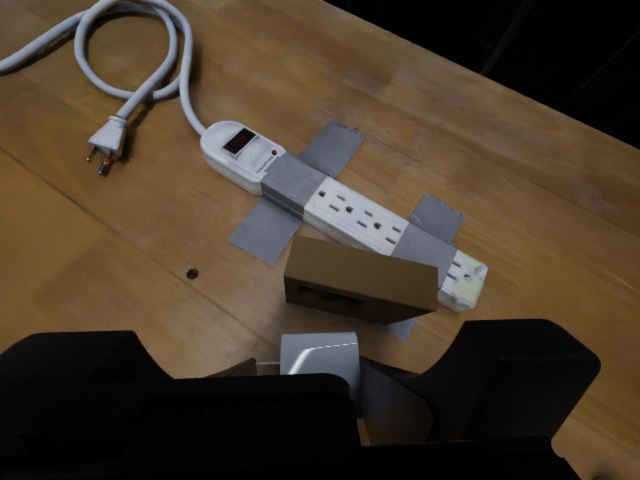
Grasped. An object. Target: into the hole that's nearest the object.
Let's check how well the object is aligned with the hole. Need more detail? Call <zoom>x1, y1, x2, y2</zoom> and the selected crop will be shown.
<zoom>270, 230, 430, 390</zoom>
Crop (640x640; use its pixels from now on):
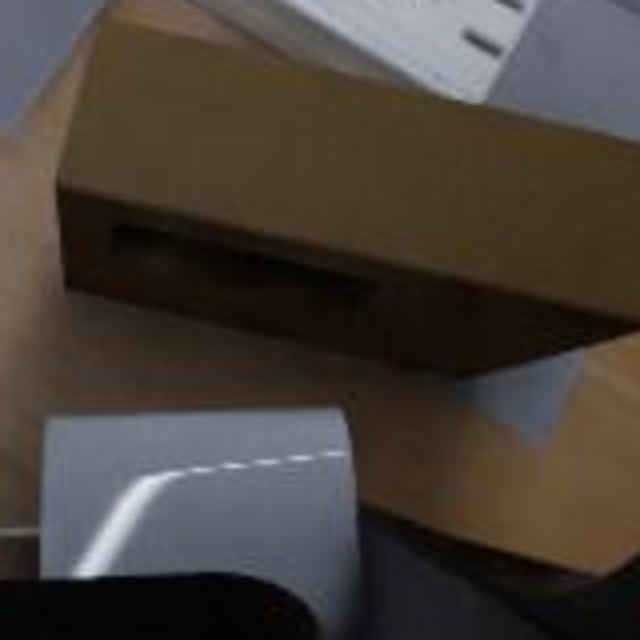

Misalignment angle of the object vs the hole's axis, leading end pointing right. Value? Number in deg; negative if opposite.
-13.8

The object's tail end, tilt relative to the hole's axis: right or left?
Right

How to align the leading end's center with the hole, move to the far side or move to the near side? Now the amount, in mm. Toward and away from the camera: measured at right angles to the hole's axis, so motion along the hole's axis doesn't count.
Unclear from this view: probably between 5.0 mm to the near side and 8.0 mm to the far side. I'd look again from closer, or from another side.

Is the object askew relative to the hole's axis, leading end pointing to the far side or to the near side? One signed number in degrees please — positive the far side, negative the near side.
-1.1
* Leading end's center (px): [192, 414]
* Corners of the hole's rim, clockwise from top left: [112, 220], [386, 283], [343, 312], [108, 258]
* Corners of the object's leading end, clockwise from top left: [45, 414], [343, 404], [321, 413], [57, 423]
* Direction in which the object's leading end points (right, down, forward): [-0.04, -0.92, 0.40]
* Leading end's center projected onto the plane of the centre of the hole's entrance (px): [223, 259]
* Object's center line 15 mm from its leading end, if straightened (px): [171, 524]
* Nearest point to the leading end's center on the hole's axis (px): [207, 420]
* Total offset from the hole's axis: 6.2 mm
